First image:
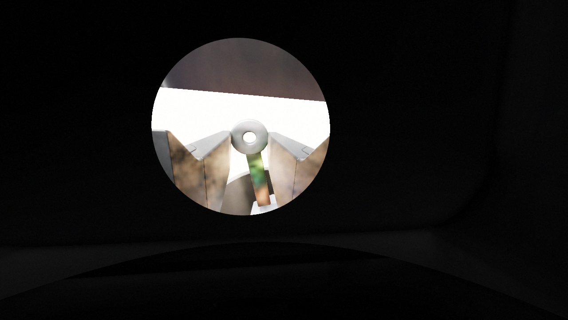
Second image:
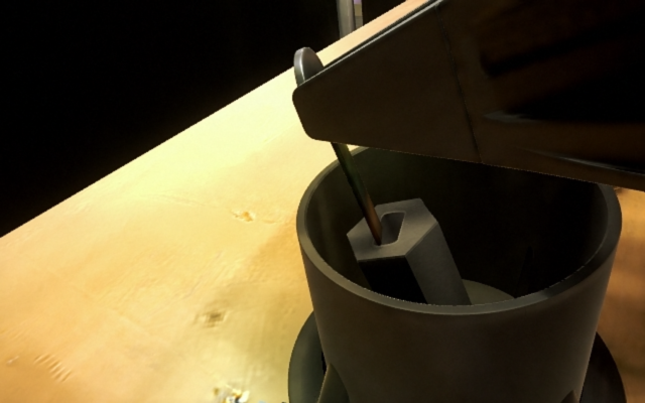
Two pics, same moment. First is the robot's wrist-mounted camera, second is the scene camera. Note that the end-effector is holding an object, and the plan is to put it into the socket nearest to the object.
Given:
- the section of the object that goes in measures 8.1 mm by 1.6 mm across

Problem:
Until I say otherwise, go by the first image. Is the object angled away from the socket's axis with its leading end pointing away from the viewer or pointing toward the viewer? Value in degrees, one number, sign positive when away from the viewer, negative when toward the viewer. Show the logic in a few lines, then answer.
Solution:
Leading end at (264, 205)
50 mm back along its center line: (247, 130)
If it were straight, that would be at (249, 128)
The difference has a component of 1.6 px toward the viewer
At about 0.61 px/mm, that's 1.6 / 0.61 = 2.6 mm
Its back end leans asin(2.6 / 50) = 3° that way, so its leading end points away from the viewer
=> 3
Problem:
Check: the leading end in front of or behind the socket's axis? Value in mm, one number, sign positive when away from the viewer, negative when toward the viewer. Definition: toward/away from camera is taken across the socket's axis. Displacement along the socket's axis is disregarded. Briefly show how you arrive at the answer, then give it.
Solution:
The first image: leading end at (264, 205), socket at (271, 207)
The second image: leading end at (380, 237), socket at (389, 227)
Let g be the gap along the axis, d the offset away from the first image's camera, and s the offset to the right in the first image
s ≈ -3.7 mm
In the first image it looks 1.8 mm out along the axis: 0.79 g + 0.61 d + 0.01 s = 1.8
In the second image it looks -3.3 mm across the axis (right is positive): -0.96 d + 0.27 s = -3.3
Solving: g = 0.5 mm, d = 2.4 mm
=> 2.4
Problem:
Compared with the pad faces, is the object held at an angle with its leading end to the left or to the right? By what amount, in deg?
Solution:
Right, 12°
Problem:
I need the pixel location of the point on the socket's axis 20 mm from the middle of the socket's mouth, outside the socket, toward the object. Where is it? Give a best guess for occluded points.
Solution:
(266, 179)
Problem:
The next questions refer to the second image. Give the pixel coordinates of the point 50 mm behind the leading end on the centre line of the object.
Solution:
(310, 73)
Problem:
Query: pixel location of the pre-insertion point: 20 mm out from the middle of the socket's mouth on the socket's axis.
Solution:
(362, 171)
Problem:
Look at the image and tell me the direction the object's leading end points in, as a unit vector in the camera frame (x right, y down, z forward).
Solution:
[0.38, 0.77, 0.51]
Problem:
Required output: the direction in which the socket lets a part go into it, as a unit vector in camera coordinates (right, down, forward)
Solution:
[0.42, 0.77, 0.48]
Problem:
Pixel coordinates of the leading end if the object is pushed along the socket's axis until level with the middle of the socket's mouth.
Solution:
(381, 238)
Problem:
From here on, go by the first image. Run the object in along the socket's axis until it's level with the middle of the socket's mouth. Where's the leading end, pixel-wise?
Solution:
(264, 206)
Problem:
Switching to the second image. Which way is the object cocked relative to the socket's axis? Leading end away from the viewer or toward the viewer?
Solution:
Away
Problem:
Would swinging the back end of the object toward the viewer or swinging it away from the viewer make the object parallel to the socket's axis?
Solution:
Away
